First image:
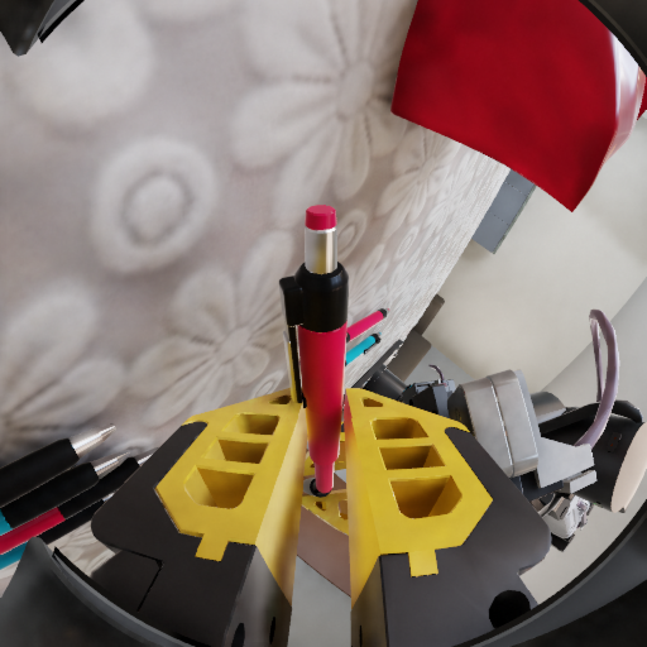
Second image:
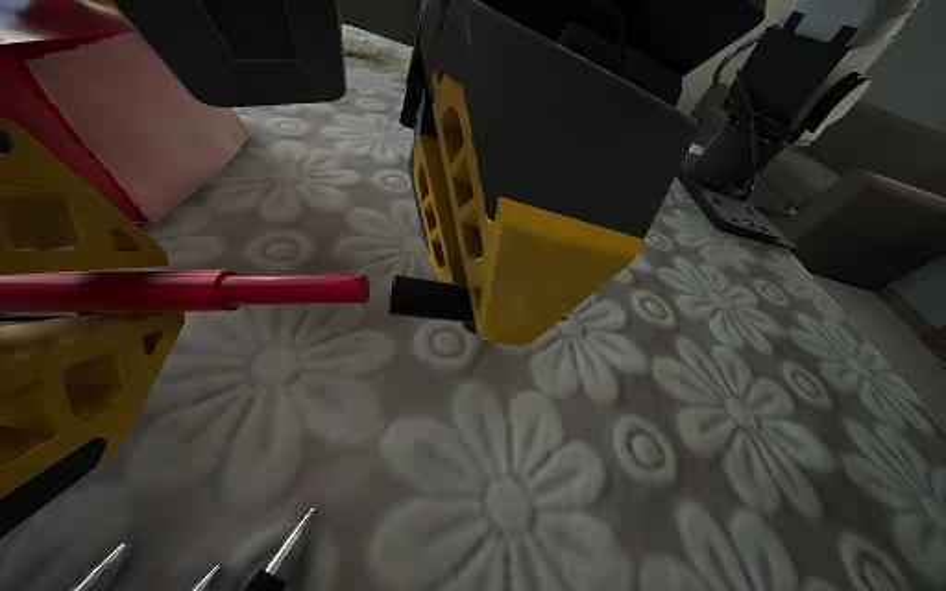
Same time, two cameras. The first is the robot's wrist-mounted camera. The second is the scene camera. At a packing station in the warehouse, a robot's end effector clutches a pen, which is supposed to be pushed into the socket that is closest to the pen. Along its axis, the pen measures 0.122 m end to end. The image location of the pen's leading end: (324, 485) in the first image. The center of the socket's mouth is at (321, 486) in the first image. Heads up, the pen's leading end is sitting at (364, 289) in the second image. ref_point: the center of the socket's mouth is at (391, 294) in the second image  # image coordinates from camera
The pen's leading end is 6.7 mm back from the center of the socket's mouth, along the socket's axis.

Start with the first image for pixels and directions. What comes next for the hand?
Swing the pen's rear end 11° to the right and 20° toward the bottom of the picture, pivoting on its leading end. Move the pen 0.7 mm toward the bottom of the picture. Then slide it straight in.
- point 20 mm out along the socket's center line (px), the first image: (330, 487)
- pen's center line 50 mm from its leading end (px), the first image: (323, 432)
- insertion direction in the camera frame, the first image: [-0.19, 0.47, 0.86]
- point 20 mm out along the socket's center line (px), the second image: (305, 283)
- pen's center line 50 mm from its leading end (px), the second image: (175, 291)
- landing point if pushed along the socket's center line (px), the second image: (391, 292)
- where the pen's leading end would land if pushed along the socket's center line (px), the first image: (321, 485)
